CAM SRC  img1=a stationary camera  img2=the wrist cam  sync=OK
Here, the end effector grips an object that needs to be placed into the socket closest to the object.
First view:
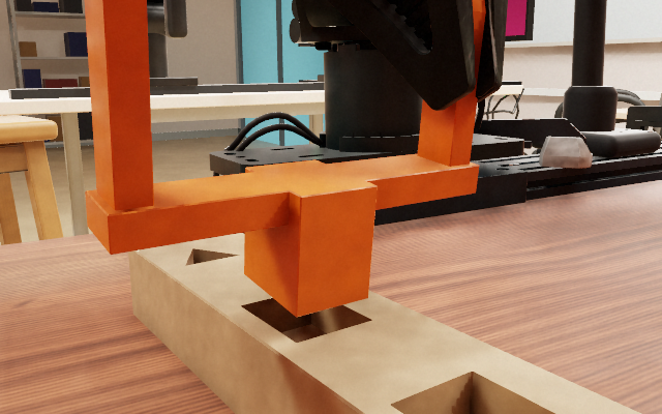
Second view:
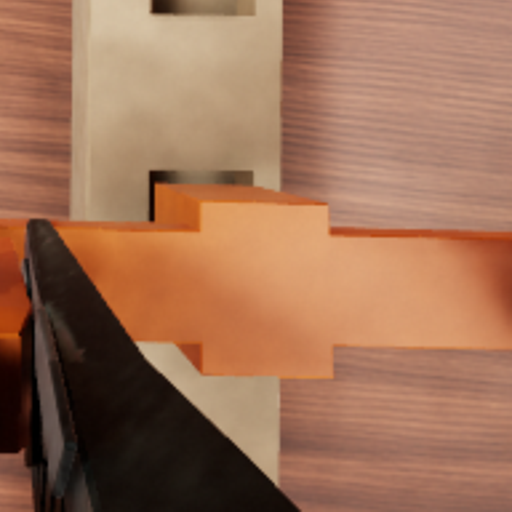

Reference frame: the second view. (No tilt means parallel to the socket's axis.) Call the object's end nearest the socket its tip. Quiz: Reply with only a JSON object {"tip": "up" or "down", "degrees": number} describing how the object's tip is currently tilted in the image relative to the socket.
{"tip": "down", "degrees": 6}

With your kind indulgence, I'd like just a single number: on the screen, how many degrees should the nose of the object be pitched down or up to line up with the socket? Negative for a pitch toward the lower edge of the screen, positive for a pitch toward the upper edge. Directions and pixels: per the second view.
+6°

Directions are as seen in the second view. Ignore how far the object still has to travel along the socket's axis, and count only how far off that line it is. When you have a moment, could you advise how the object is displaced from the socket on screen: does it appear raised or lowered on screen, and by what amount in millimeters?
Lowered, 1.3 mm

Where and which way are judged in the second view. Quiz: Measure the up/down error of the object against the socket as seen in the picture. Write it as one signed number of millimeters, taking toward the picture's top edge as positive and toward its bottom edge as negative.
-1.3 mm

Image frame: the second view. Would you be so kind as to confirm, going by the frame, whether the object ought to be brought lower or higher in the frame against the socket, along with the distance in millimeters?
Higher, 1.3 mm

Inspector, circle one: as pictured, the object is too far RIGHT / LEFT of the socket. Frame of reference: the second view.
Left

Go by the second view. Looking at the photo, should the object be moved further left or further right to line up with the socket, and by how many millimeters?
Further right, 1.0 mm

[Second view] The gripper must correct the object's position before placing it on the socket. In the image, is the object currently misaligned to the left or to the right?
To the left
